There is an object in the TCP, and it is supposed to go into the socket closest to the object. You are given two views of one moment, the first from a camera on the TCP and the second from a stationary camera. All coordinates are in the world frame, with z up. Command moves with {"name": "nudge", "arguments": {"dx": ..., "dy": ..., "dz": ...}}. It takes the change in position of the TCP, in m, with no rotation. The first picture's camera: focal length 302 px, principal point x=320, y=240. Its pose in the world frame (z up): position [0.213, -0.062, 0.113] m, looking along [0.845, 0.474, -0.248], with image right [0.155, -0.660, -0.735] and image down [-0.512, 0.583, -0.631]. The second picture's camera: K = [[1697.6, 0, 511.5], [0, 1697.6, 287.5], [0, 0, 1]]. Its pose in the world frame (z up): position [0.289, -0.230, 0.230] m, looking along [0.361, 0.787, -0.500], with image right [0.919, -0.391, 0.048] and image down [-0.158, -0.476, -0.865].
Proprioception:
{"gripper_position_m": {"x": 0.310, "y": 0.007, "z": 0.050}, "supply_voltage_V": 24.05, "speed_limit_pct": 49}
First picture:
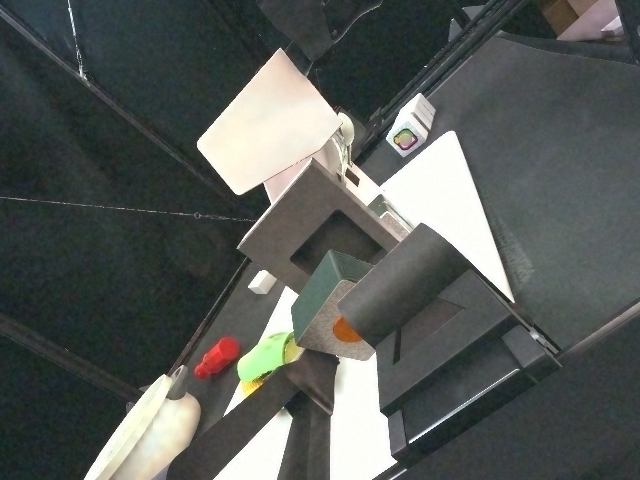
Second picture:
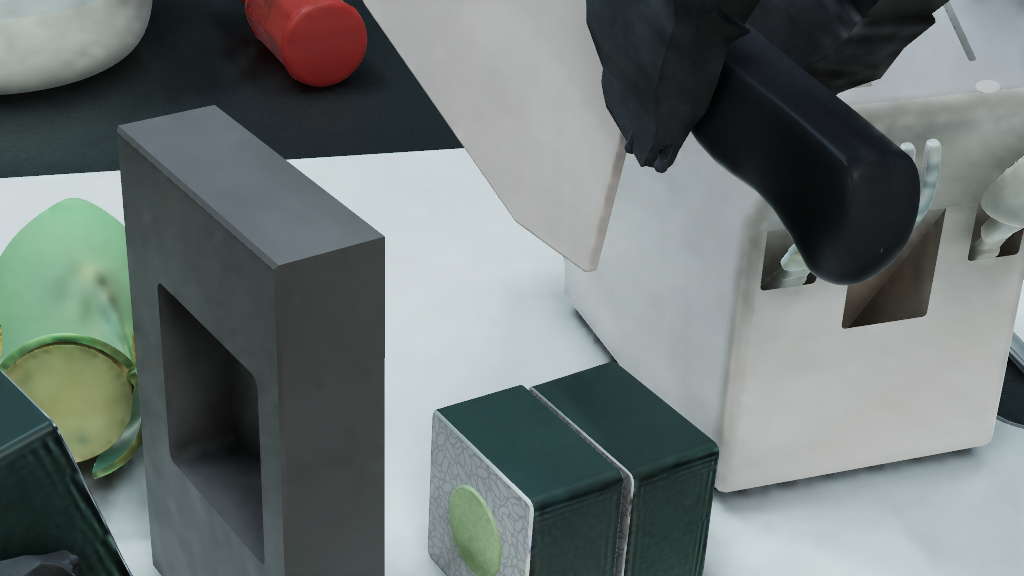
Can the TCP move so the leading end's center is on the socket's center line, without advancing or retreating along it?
{"name": "nudge", "arguments": {"dx": 0.001, "dy": -0.003, "dz": 0.004}}
